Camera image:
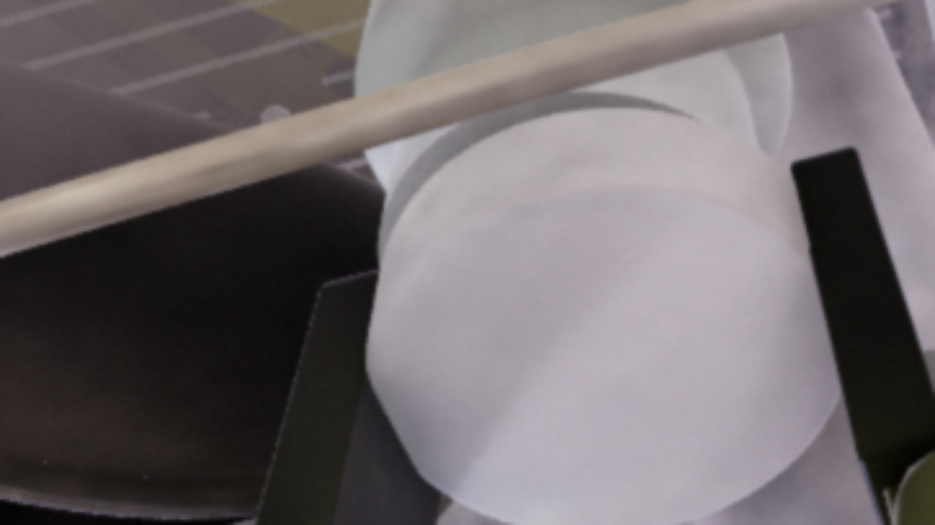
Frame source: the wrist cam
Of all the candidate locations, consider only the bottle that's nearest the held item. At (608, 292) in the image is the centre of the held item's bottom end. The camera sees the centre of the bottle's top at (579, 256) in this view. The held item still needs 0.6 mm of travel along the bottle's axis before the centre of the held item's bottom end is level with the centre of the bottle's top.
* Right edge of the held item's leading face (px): (831, 279)
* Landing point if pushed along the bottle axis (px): (608, 287)
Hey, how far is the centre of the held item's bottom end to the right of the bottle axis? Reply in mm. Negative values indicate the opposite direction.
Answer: 2.8
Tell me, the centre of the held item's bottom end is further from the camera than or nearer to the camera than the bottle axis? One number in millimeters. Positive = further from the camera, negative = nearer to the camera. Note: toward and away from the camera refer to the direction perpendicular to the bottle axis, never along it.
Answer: 4.5
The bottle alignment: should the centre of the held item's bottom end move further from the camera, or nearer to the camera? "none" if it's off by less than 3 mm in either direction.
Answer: Nearer
